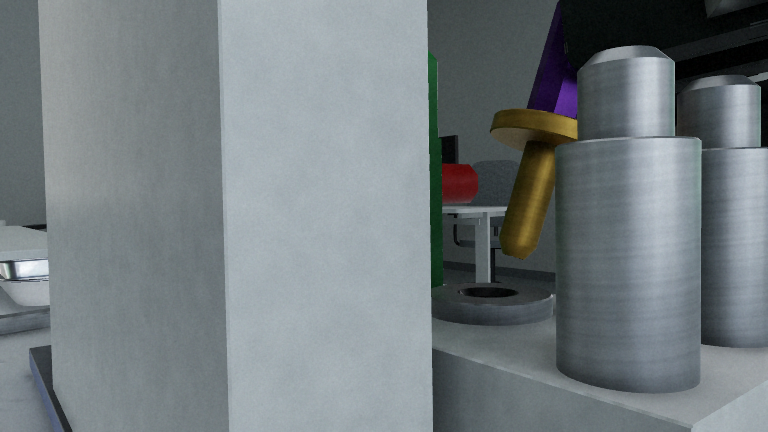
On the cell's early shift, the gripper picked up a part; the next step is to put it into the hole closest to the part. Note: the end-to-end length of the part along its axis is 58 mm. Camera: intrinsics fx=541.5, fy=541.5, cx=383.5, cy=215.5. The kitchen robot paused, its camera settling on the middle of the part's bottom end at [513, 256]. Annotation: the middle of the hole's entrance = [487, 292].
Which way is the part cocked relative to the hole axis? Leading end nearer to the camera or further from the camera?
Nearer
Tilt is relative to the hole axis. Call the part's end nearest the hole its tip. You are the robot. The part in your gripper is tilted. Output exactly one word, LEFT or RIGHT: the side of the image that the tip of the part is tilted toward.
LEFT
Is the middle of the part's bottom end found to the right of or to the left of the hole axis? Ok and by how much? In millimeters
Right, 5.3 mm
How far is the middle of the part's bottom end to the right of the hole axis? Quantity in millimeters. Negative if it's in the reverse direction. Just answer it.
+5.3
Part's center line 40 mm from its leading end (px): [566, 73]
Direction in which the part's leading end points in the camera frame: [-0.28, 0.96, -0.02]
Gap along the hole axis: 7.4 mm
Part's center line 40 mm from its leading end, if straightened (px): [511, 62]
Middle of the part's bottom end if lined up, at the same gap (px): [487, 256]
